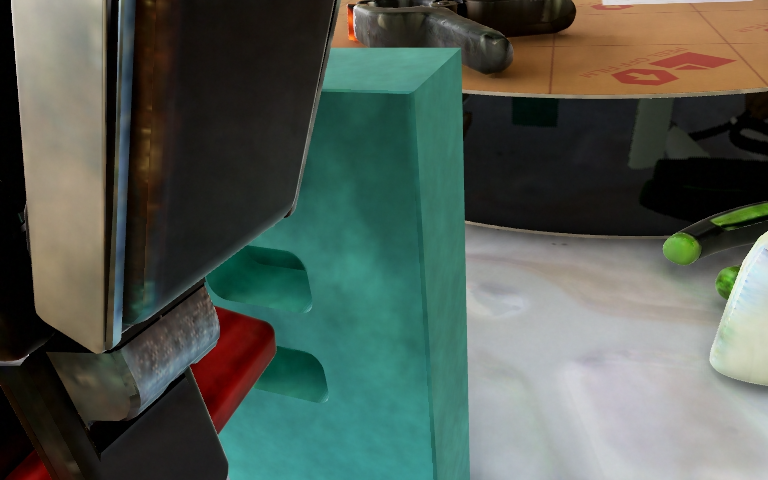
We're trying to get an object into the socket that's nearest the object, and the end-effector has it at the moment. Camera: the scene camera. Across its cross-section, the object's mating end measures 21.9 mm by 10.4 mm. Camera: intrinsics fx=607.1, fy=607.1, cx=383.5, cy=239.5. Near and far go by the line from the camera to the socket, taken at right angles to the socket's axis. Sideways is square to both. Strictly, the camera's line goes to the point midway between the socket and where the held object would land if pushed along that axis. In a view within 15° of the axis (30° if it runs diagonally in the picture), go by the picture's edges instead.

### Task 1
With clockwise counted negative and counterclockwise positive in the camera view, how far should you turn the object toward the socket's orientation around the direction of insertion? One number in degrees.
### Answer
+10.1°

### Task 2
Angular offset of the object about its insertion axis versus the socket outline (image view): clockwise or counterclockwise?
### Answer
clockwise

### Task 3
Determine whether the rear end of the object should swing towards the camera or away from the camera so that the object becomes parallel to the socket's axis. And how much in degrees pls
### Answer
1.4° towards

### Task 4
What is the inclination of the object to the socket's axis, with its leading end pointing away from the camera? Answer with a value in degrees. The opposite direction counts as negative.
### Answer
-1.4

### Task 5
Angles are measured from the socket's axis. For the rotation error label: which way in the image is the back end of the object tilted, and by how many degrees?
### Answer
Right, 3.7°

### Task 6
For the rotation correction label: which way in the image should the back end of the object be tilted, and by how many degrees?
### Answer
Left, 3.7°
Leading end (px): (235, 322)
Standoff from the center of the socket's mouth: 11.5 mm

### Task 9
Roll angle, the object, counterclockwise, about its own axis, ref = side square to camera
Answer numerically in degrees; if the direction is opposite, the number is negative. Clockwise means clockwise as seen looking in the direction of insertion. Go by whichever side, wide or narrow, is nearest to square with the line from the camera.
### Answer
30.8

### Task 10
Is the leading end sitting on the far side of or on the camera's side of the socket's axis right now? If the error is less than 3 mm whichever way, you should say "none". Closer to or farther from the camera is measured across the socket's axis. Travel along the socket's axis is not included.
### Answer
none

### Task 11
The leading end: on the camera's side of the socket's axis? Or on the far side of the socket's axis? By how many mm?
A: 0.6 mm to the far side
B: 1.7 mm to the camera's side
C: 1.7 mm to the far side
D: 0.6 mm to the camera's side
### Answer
C
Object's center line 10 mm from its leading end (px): (209, 354)
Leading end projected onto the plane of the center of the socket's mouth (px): (263, 291)
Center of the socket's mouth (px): (254, 276)
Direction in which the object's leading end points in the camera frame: [0.33, -0.55, 0.77]
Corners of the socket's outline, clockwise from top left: (195, 237), (303, 252), (314, 315), (211, 297)
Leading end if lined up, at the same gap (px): (225, 306)
